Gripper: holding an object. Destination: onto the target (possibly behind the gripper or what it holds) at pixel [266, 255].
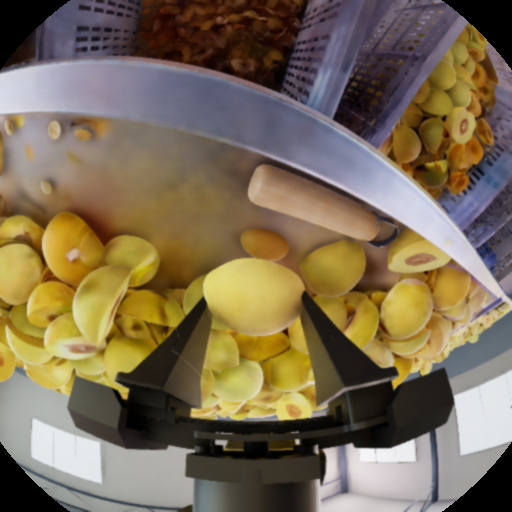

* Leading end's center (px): (255, 292)
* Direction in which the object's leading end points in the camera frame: [-0.03, -0.69, 0.73]
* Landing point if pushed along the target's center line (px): (253, 256)
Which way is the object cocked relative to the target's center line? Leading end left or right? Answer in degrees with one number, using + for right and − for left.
0
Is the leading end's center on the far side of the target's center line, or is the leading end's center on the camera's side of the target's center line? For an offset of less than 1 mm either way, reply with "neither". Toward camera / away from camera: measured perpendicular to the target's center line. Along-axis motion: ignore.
neither
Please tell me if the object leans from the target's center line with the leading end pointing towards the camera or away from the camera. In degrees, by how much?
Away, 8 deg
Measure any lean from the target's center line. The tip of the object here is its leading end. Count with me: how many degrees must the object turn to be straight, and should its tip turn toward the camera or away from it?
8 degrees, toward the camera.
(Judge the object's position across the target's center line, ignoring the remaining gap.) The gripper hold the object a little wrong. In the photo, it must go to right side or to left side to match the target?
Right side
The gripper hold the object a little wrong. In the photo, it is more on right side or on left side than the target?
Left side
